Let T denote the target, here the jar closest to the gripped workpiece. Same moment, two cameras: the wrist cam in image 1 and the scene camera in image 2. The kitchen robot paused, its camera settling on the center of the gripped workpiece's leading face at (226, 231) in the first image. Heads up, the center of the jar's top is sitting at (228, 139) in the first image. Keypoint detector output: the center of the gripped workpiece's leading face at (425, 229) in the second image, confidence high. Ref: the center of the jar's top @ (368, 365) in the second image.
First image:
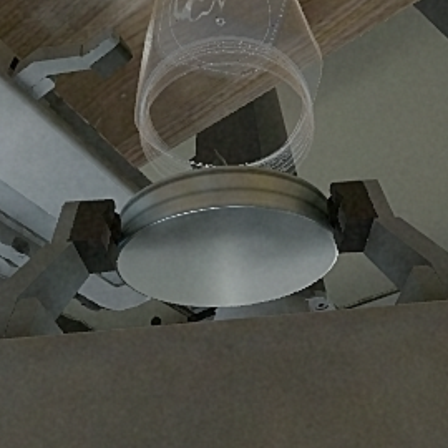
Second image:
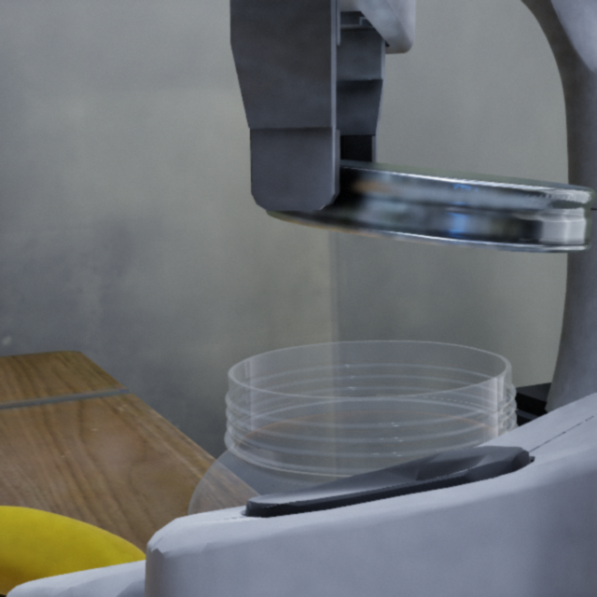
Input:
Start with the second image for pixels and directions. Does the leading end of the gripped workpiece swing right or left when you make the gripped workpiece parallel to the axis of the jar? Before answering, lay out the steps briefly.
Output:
Leading end at (425, 229)
10 mm back along its center line: (430, 190)
If it were straight, that would be at (424, 190)
The difference has a component of 5.4 px right
At about 3.89 px/mm, that's 5.4 / 3.89 = 1.4 mm
Its tail end leans asin(1.4 / 10) = 8° that way, so its leading end points left
So: Right
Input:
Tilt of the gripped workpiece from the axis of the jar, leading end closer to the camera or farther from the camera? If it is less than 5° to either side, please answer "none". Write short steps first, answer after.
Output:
If it were straight, the gripped workpiece would be seen about 86° from end-on
It's seen about 86° from end-on
Its tail end leans 86 - 86 = 0°
So: none
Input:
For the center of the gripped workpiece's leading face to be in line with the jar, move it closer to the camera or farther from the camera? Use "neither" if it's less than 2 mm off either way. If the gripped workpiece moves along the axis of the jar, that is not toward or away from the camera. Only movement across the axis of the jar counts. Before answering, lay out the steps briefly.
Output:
The second image: leading end at (425, 229), jar at (368, 365)
The first image: leading end at (226, 231), jar at (228, 139)
Let g be the gap along the axis, d the offset away from the second image's camera, and s the offset to the right in the second image
s ≈ 16.1 mm
In the second image it looks 35.0 mm out along the axis: 0.98 g + 0.2 d - 0.01 s = 35.0
In the first image it looks -3.4 mm across the axis (right is positive): 1.0 d + 0.08 s = -3.4
Solving: g = 36.8 mm, d = -4.7 mm
So: Farther
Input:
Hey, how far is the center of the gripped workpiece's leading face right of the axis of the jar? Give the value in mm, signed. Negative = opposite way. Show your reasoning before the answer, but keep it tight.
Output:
Leading end at (425, 229), jar at (368, 365)
Gap along the axis ≈ 36.8 mm
Pushed straight on, it lands at (428, 367)
Its miss has a component of 60.3 px right
Scale that way ≈ 3.75 px/mm
Offset = 60.3 / 3.75 = 16.1 mm
So: +16.1
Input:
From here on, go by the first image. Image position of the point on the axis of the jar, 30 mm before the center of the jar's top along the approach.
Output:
(232, 189)
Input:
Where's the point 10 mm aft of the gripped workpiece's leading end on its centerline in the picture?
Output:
(227, 254)
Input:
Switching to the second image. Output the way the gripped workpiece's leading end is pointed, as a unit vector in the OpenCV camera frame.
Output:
[-0.10, 0.98, 0.16]
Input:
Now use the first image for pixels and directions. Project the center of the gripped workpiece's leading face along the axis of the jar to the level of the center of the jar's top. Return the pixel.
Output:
(223, 167)
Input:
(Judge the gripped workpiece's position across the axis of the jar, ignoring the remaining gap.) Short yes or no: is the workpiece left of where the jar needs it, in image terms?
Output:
Yes
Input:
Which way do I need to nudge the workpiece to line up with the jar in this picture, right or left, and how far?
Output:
Right, 3.2 mm
